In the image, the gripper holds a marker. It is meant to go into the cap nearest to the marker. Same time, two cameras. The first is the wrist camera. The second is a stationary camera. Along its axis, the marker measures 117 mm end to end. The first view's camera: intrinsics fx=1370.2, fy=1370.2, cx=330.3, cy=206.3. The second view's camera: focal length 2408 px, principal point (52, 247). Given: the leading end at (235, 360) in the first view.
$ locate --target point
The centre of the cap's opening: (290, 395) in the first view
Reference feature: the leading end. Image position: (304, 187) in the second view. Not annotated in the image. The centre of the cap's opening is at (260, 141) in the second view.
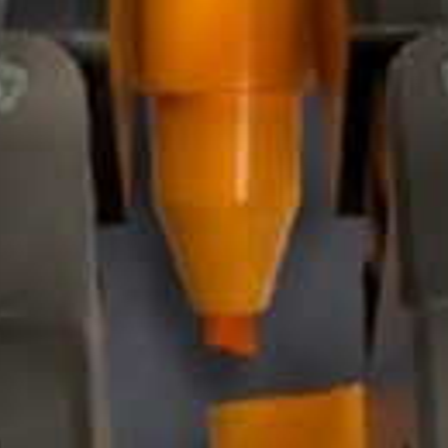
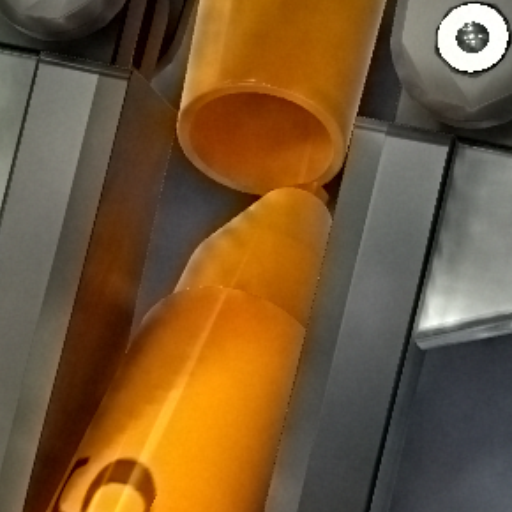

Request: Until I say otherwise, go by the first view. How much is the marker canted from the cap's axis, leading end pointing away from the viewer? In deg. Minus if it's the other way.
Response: 13

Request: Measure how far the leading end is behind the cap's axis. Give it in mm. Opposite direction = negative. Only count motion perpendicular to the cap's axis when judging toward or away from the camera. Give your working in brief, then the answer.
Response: The first view: leading end at (235, 360), cap at (290, 395)
The second view: leading end at (304, 187), cap at (260, 141)
Let g be the gap along the axis, d the offset away from the first view's camera, and s the offset to the right in the first view
s ≈ -4.8 mm
In the first view it looks 4.2 mm out along the axis: 1.0 g + 0.03 d = 4.2
In the second view it looks 3.3 mm out along the axis: 0.76 g + 0.64 d + 0.06 s = 3.3
Solving: g = 4.2 mm, d = 0.6 mm
=> 0.6

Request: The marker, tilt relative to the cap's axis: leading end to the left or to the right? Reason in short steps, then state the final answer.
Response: Leading end at (235, 360)
30 mm back along its center line: (228, 49)
If it were straight, that would be at (194, 59)
The difference has a component of 36.1 px to the right
At about 10.34 px/mm, that's 36.1 / 10.34 = 3.5 mm
Its back end leans asin(3.5 / 30) = 7° that way, so its leading end points to the left
=> Left

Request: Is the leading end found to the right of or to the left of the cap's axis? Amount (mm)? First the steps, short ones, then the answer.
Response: Leading end at (235, 360), cap at (290, 395)
Gap along the axis ≈ 4.2 mm
Pushed straight in, it lands at (241, 403)
Its miss has a component of 49.6 px to the left
Scale that way ≈ 10.36 px/mm
Offset = 49.6 / 10.36 = 4.8 mm
=> 4.8 mm left

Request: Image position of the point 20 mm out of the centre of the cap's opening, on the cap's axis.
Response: (261, 192)

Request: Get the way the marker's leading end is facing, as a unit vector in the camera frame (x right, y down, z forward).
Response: [0.01, 0.99, 0.11]

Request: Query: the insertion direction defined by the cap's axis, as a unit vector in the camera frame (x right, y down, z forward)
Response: [0.14, 0.98, -0.10]

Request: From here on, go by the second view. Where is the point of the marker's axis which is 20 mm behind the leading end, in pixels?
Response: (245, 321)

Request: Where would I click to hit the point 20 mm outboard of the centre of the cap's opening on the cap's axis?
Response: (223, 310)

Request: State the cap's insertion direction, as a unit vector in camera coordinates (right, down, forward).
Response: [0.22, -0.77, 0.60]

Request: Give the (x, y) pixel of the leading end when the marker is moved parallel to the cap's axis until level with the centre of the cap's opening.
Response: (311, 153)
